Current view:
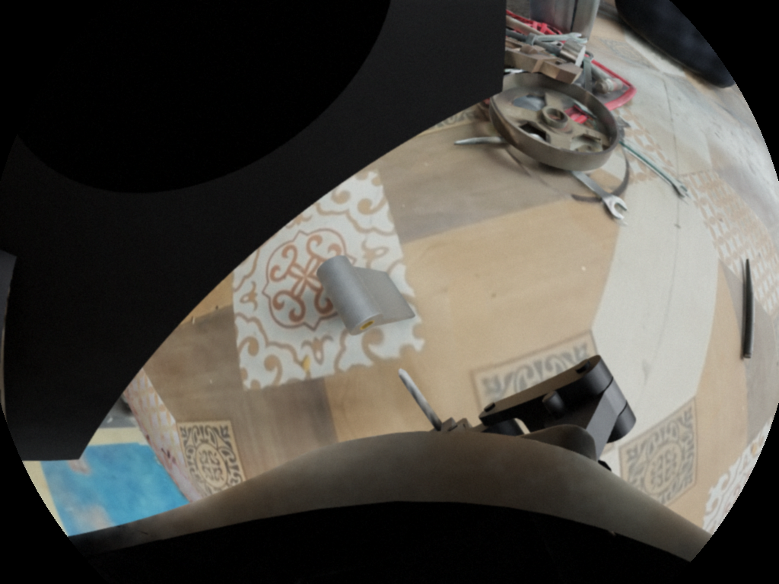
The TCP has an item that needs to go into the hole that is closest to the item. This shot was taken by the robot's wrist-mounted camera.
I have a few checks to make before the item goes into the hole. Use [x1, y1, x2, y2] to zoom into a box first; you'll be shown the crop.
[310, 270, 450, 410]
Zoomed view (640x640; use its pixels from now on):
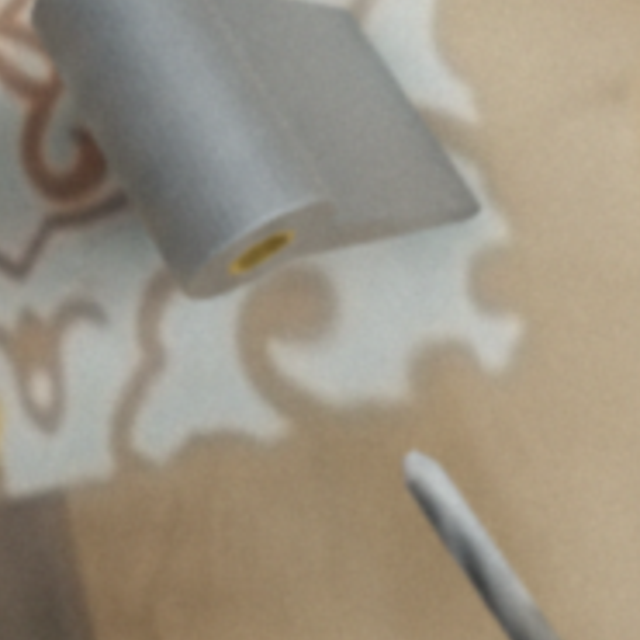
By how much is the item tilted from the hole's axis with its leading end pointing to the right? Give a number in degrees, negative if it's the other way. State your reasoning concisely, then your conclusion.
Leading end at (407, 454)
20 mm back along its center line: (496, 583)
If it were straight, that would be at (493, 586)
The difference has a component of 4.5 px to the right
At about 7.99 px/mm, that's 4.5 / 7.99 = 0.6 mm
Its tail end leans asin(0.6 / 20) = 2° that way, so its leading end points to the left
Final answer: -2
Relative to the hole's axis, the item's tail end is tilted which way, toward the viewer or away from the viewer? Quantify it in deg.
3° away
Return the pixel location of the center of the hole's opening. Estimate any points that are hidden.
(261, 252)
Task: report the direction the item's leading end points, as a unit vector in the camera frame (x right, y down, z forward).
[-0.55, -0.79, 0.26]
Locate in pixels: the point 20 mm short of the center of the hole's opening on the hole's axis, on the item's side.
(340, 380)
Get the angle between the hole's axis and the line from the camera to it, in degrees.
75
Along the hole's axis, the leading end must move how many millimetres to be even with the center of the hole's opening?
32.7 mm
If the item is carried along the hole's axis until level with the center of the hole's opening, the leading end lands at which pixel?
(275, 242)
